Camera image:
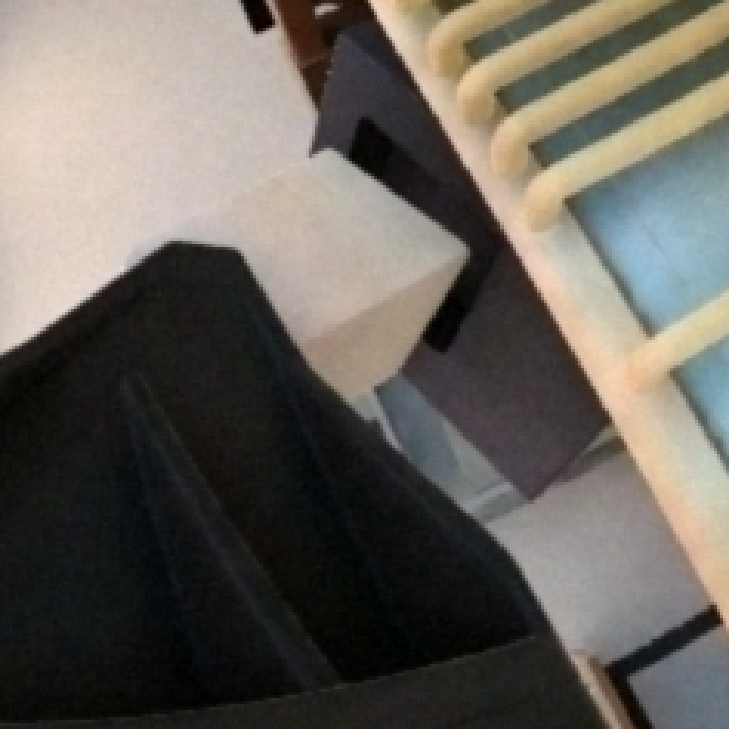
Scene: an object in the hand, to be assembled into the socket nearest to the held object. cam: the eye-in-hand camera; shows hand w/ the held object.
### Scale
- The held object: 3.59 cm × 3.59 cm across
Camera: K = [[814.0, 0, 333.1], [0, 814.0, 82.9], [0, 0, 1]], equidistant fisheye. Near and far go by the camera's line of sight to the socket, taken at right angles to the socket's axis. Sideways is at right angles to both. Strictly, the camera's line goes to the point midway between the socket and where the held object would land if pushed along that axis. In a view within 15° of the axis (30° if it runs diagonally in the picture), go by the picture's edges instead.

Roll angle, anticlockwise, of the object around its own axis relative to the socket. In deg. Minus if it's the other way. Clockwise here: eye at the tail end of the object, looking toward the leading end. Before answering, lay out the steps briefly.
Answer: Across its leading end, its midline runs from (297,212) to (432,318)
Matched to the socket, that would run from (298,211) to (431,319)
So it's rolled about 2° anticlockwise
Answer: +2

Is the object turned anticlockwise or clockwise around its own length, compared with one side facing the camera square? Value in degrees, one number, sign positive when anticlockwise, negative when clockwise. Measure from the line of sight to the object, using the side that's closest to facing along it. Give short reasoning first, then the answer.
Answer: Across its leading end, its midline runs from (297,212) to (432,318)
Square to the camera, that would run from (318,187) to (407,340)
So it's rolled about 26° anticlockwise
Answer: +26

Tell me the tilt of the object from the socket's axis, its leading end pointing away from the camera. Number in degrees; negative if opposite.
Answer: +20
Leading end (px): (362,264)
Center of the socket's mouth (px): (404,240)
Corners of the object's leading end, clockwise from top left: (329,142), (474,248), (394,378), (268,275)
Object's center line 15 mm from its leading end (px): (320,288)
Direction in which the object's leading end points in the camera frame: [0.55, -0.12, 0.82]
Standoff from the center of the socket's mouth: 11.6 mm
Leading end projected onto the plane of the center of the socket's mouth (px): (403,240)
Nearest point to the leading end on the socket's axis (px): (363,264)
